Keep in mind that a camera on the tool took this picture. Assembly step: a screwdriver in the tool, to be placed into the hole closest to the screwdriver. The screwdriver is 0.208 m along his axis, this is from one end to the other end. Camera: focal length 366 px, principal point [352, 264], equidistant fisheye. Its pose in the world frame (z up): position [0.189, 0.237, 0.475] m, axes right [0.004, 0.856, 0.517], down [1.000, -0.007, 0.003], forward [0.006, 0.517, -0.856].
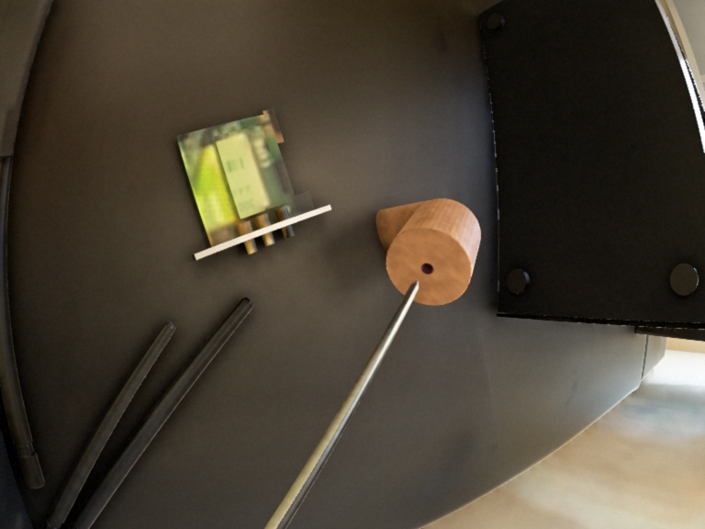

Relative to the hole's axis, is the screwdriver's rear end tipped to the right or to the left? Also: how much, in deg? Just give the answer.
0 degrees
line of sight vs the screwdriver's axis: 30 degrees
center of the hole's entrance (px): [427, 268]
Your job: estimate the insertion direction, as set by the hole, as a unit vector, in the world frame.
[-0.46, 0.76, -0.47]
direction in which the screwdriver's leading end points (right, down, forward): [0.38, -0.41, 0.83]
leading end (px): [417, 281]
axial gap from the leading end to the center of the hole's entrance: 12.9 mm
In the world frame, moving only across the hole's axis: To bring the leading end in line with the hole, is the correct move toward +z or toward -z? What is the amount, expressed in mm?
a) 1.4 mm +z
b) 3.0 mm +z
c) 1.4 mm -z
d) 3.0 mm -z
a
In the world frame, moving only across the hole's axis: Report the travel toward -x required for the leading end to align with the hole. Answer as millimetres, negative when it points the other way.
-0.3
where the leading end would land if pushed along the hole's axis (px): [424, 268]
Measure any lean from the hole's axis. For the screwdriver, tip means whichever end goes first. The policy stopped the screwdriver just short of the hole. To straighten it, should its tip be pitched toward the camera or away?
Its tip should be pitched toward the camera.
